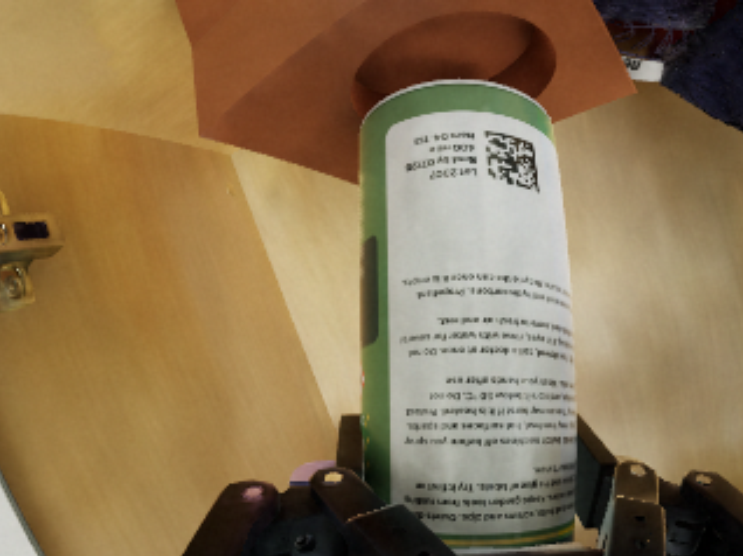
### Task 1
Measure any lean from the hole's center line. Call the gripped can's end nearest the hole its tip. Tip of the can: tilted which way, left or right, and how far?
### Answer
11° to the right

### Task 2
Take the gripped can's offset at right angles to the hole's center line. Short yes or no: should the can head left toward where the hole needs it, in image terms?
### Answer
No

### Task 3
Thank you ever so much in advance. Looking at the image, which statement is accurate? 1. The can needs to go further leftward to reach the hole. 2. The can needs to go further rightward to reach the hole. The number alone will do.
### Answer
2

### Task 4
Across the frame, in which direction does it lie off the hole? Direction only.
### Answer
left

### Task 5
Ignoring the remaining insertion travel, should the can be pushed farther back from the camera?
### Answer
No.

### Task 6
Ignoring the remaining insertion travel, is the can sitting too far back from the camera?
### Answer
Yes.

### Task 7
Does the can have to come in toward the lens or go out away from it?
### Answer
in
